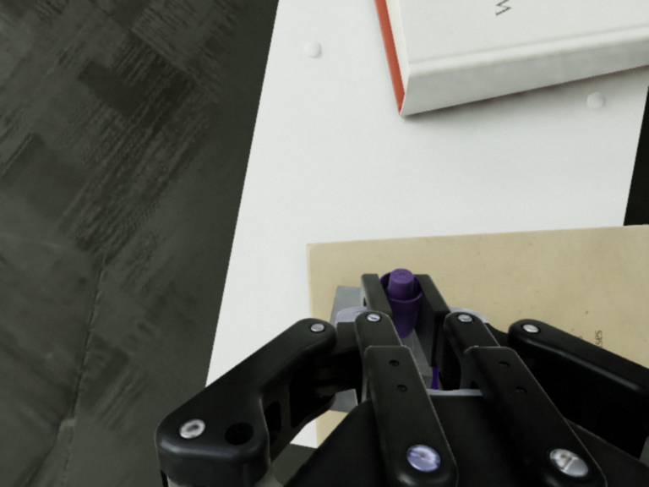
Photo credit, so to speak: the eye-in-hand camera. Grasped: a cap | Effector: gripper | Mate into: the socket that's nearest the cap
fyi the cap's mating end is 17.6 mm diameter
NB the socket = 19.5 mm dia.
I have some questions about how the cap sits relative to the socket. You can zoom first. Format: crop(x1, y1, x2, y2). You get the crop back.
crop(310, 250, 460, 400)
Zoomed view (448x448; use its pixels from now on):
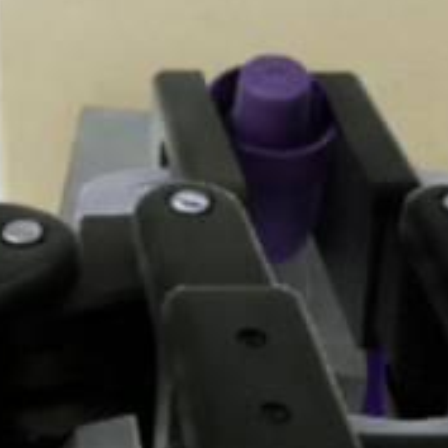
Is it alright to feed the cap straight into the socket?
Not yet. Swing the cap's tail end 5 degrees away from the camera, pivoting on its leading end. Then guide it straight in.
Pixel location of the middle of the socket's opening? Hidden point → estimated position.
(245, 277)
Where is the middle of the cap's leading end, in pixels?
(254, 223)
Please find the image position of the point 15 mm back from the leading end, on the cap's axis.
(265, 150)
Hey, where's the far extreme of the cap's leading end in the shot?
(260, 183)
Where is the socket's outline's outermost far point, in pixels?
(251, 232)
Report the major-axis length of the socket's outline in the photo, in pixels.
133
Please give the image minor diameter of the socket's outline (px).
95
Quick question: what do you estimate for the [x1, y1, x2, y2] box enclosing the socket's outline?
[180, 231, 311, 328]
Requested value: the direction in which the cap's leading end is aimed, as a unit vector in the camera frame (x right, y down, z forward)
[0.01, 0.80, 0.60]
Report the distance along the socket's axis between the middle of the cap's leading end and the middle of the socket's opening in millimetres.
11 mm
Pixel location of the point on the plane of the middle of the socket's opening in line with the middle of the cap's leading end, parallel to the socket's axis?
(247, 276)
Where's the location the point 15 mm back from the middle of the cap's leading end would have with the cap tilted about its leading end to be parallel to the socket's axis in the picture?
(265, 144)
